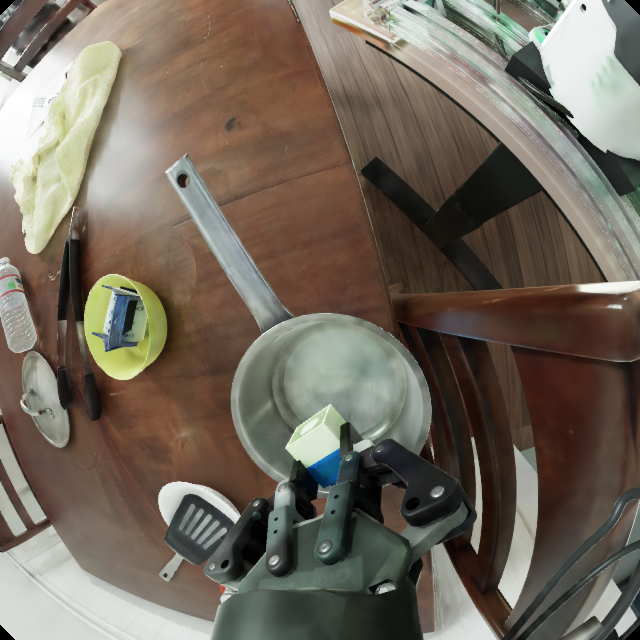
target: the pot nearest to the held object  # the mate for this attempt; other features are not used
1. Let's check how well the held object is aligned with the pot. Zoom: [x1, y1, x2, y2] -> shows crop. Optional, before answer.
[130, 210, 510, 590]
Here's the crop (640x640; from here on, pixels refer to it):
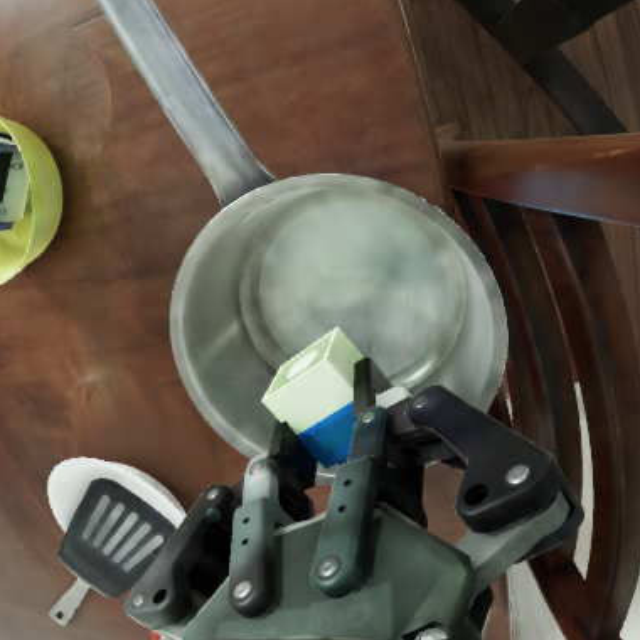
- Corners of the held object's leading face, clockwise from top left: (280, 365), (338, 326), (394, 391), (336, 427)
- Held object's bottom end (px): (337, 379)
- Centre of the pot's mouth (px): (330, 349)
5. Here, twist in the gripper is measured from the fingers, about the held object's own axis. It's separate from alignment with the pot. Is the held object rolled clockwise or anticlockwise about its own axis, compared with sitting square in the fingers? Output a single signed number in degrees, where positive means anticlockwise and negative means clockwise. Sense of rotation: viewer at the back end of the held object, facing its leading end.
+6
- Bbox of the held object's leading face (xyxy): [280, 326, 394, 427]
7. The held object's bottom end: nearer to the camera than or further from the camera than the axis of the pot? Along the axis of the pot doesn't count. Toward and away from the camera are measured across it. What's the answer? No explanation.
Further
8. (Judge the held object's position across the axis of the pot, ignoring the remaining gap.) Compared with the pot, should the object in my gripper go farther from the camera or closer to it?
It should go closer to the camera.
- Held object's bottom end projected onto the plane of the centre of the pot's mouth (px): (340, 369)
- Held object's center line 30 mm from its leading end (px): (326, 415)
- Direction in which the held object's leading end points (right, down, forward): [0.16, -0.10, 0.98]
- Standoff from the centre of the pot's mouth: 1.0 cm
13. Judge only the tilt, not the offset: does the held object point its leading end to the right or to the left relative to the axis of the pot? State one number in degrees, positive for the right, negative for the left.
-1
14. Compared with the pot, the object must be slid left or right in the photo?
Left
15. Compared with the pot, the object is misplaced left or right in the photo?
Right
